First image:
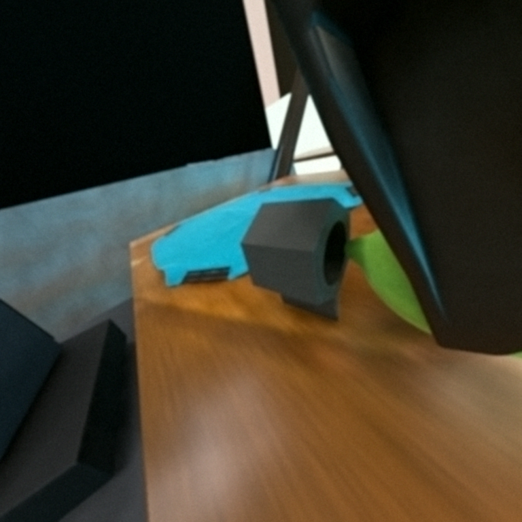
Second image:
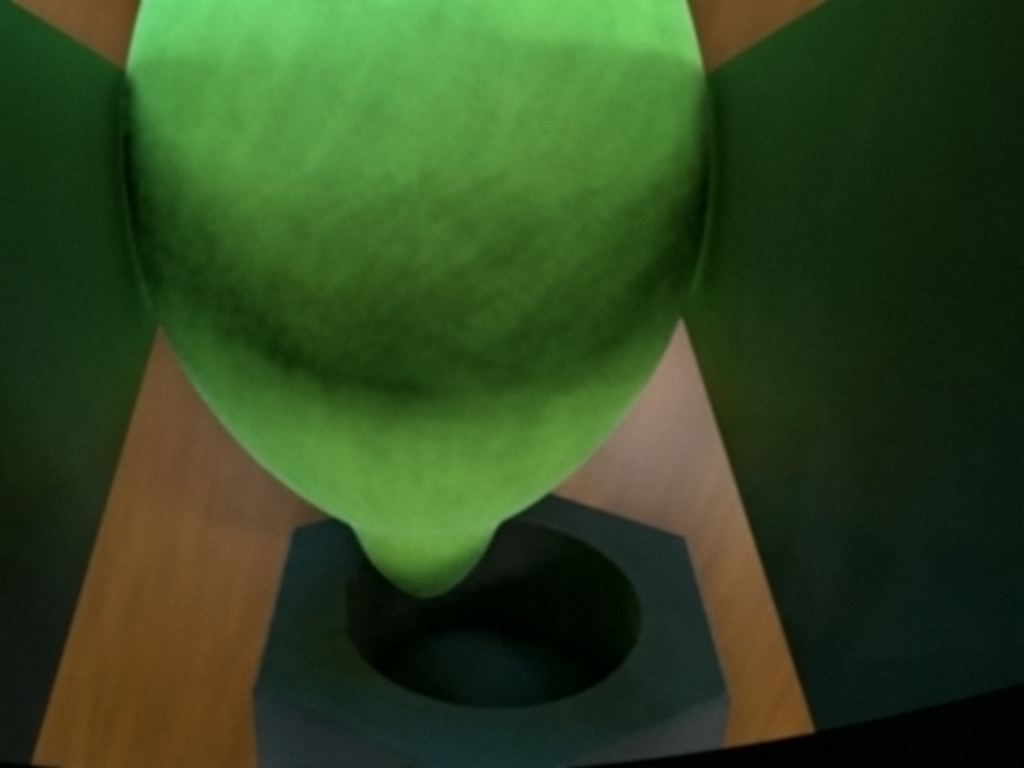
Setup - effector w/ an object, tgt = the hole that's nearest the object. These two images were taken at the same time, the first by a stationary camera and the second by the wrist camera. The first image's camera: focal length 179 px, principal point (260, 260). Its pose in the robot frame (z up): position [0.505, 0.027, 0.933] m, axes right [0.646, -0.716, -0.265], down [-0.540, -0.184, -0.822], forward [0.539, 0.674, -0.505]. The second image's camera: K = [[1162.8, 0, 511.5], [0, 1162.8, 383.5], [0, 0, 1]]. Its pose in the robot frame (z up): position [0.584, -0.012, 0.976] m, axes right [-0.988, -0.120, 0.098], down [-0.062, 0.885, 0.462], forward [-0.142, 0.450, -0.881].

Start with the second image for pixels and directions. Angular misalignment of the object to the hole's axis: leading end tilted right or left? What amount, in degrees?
right, 2 deg
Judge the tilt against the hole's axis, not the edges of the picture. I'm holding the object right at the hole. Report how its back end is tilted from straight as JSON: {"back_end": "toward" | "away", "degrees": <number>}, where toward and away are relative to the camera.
{"back_end": "away", "degrees": 9}
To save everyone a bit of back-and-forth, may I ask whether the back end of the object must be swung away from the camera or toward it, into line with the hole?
Toward
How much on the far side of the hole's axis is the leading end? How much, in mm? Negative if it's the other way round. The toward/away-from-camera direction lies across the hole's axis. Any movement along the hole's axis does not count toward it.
-0.7
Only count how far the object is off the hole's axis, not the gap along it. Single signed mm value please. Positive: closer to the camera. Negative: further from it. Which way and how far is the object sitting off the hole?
0.7
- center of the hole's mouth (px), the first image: (336, 253)
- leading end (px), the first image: (344, 246)
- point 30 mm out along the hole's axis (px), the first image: (431, 264)
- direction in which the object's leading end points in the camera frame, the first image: [-0.81, -0.26, 0.53]
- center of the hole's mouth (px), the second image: (492, 603)
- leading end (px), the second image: (426, 593)
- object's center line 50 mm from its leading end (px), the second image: (418, 36)
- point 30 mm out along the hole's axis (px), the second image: (506, 314)
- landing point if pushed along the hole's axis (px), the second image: (426, 605)
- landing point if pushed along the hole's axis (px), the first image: (341, 246)
